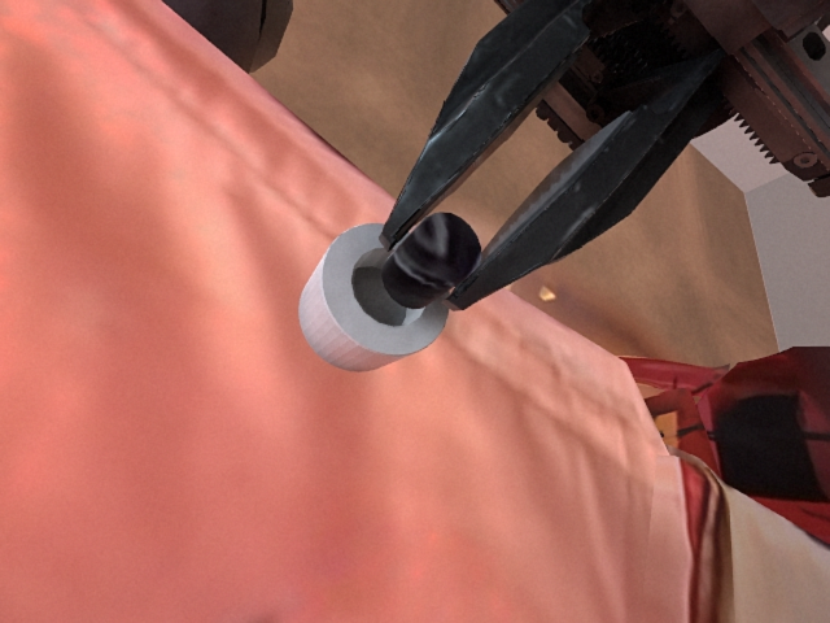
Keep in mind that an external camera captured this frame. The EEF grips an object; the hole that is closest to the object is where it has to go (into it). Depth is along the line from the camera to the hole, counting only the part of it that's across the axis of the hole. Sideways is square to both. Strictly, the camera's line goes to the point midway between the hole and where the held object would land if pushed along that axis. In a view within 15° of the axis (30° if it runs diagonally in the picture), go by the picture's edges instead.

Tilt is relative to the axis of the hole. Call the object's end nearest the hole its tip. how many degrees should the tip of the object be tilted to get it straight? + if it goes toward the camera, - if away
-3°
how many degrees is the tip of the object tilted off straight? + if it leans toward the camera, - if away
+3°
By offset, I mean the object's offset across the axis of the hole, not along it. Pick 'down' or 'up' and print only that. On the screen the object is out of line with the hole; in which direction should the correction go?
up
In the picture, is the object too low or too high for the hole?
It's too low in the picture.
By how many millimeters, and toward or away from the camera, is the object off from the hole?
1.5 mm away from the camera.
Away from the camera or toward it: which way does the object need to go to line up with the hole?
toward
